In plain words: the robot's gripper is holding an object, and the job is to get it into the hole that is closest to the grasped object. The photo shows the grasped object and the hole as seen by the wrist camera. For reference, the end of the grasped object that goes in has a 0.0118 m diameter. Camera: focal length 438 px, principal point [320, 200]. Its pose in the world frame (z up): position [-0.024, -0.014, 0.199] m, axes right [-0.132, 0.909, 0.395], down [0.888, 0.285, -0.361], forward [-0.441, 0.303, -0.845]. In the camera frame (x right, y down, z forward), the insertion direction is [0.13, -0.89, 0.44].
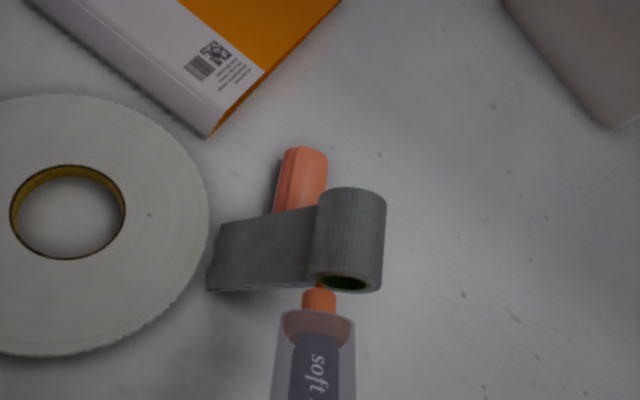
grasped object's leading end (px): [320, 282]
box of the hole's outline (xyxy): [321, 276, 366, 289]
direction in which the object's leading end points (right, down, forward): [0.04, -0.65, 0.76]
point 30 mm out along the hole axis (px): [333, 373]
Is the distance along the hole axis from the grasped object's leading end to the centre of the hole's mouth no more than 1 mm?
yes
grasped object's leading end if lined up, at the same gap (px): [343, 285]
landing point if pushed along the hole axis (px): [320, 280]
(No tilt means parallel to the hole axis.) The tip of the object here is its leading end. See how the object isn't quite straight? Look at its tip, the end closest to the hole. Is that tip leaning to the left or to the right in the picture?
Left
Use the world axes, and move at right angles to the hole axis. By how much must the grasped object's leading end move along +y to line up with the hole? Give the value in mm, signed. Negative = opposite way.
7.4
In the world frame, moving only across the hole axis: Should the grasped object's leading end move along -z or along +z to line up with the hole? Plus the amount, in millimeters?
3.8 mm +z
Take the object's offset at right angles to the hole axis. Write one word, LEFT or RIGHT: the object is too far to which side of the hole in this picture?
LEFT
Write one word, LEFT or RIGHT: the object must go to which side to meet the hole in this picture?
RIGHT
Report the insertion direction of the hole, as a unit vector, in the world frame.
[-1.00, 0.00, 0.00]
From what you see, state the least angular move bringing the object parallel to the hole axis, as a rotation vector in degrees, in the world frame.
[0, 23, 5]
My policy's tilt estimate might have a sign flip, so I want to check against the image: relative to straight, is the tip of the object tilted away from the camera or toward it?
The tip is tilted away from the camera.
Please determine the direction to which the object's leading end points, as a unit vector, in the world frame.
[-0.92, 0.08, -0.38]
